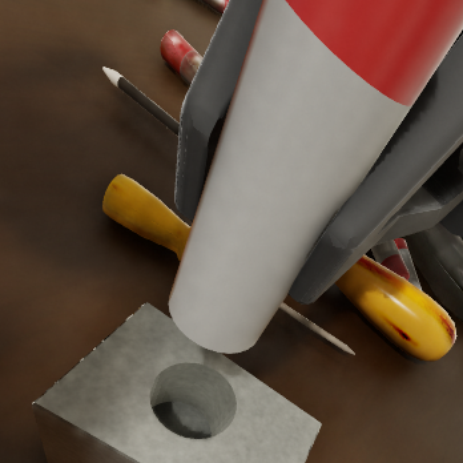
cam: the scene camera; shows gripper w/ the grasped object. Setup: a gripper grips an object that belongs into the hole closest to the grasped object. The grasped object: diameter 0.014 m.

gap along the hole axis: 27.2 mm
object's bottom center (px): [215, 317]
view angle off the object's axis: 44.6°
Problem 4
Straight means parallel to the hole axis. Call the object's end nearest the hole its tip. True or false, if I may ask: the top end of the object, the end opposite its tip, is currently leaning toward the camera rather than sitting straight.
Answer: False
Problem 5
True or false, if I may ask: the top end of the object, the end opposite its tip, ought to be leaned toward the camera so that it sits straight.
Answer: True
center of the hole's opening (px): [195, 399]
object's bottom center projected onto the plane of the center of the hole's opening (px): [180, 392]
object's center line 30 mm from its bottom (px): [312, 117]
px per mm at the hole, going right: 4.9
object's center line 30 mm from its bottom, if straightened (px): [308, 126]
